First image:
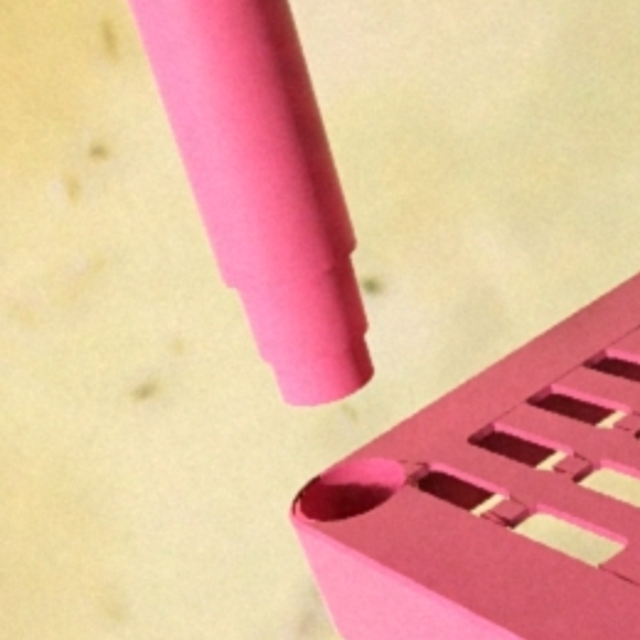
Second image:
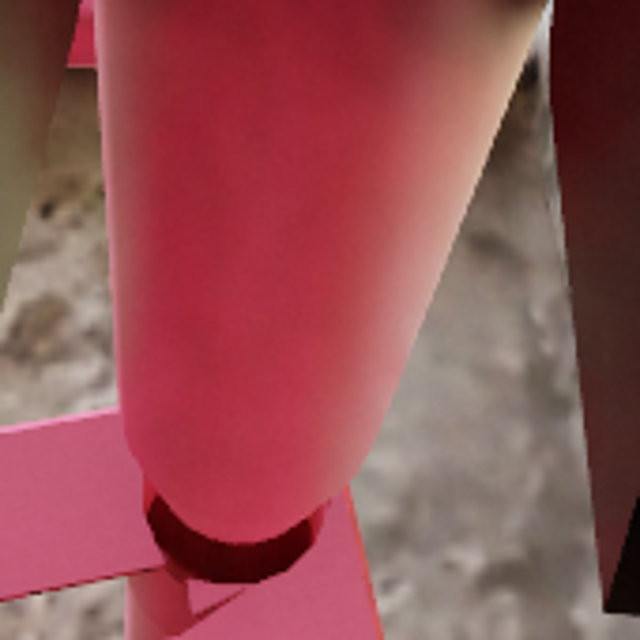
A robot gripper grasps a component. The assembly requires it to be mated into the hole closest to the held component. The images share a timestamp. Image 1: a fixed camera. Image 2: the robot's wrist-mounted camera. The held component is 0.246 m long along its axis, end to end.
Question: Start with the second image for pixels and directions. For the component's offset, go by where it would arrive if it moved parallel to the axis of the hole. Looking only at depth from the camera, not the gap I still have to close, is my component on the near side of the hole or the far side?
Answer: It's on the near side.

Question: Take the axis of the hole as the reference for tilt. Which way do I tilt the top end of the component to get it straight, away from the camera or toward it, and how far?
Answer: Away from the camera, 3 degrees

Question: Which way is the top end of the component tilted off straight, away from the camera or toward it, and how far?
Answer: Toward the camera, 3 degrees

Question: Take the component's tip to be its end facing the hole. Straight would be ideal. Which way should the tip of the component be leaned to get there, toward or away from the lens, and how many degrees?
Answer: Toward the lens, 3°
